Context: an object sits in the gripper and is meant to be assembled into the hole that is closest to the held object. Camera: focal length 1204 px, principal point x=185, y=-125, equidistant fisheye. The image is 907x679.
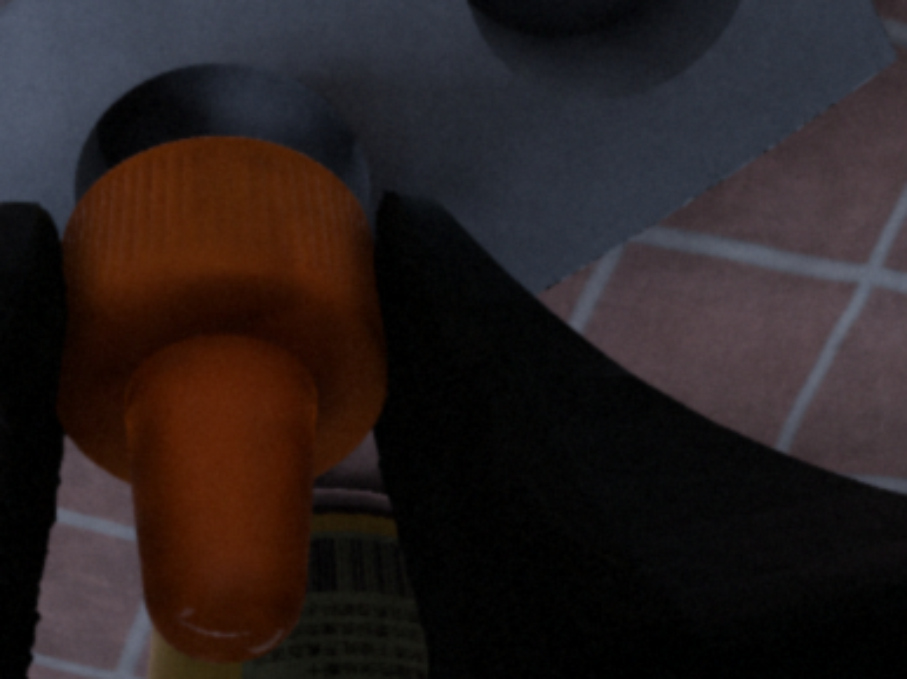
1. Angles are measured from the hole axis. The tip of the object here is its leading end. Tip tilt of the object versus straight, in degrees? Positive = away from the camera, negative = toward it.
-7°

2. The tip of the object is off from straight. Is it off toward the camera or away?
toward

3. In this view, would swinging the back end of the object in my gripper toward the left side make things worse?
No

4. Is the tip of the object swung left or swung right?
It's swung left.
